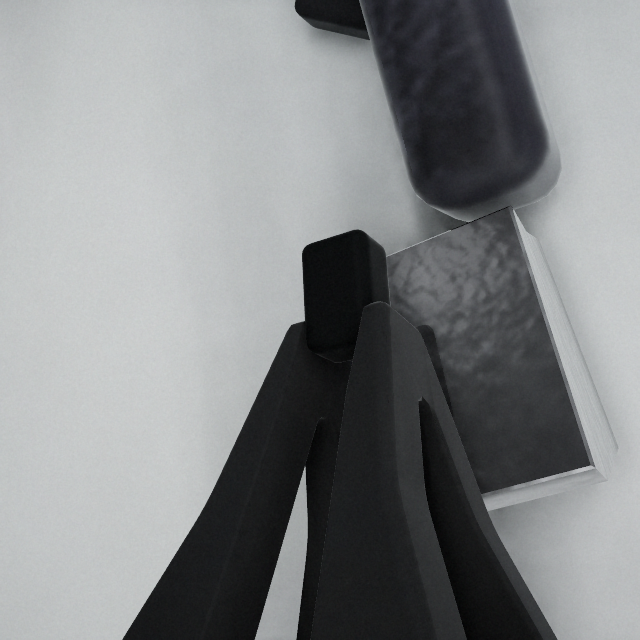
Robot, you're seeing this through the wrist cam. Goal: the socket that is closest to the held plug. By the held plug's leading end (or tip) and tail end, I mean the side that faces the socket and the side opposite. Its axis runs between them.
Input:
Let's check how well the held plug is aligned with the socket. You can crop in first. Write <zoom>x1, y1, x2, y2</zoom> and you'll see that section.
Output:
<zoom>300, 180, 580, 460</zoom>
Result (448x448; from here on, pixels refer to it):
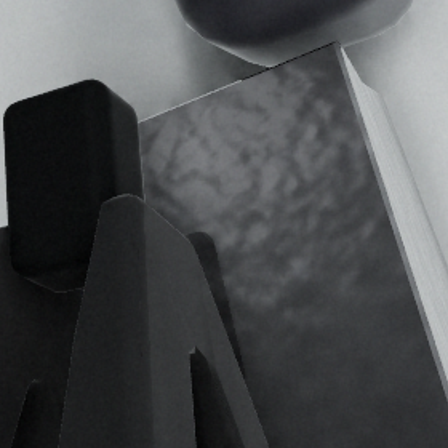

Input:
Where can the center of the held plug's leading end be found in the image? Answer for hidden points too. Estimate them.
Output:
(98,201)

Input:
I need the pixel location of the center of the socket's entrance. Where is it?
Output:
(173,322)

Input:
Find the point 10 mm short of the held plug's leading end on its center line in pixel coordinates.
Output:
(50,172)

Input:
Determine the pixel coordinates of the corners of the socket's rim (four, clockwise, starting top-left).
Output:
(106,264), (210,226), (248,388), (135,422)

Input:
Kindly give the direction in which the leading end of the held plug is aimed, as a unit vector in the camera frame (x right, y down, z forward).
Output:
[0.51, 0.28, 0.82]

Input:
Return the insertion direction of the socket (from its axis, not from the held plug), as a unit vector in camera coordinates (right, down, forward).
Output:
[0.48, 0.35, 0.80]

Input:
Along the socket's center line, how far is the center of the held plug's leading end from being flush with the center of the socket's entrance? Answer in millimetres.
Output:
30 mm

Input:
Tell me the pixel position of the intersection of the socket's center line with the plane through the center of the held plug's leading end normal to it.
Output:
(64,241)

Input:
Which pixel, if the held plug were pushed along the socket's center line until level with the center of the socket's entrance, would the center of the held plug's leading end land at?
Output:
(202,289)

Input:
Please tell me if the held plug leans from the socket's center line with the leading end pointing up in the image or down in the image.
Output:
Up

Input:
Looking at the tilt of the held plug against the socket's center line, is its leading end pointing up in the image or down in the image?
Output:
Up

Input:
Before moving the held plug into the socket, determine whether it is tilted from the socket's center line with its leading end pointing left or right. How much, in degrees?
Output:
Right, 2°

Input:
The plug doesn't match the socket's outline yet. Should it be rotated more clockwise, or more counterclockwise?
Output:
It should be rotated more counterclockwise.

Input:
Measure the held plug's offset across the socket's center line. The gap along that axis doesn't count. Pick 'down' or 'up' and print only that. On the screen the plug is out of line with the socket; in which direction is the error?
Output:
up

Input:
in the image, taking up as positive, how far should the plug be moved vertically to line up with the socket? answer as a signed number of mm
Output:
-4 mm

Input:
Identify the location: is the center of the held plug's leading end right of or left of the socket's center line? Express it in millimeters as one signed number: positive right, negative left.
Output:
4

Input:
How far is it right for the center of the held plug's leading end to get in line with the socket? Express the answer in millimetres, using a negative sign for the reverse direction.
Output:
-4
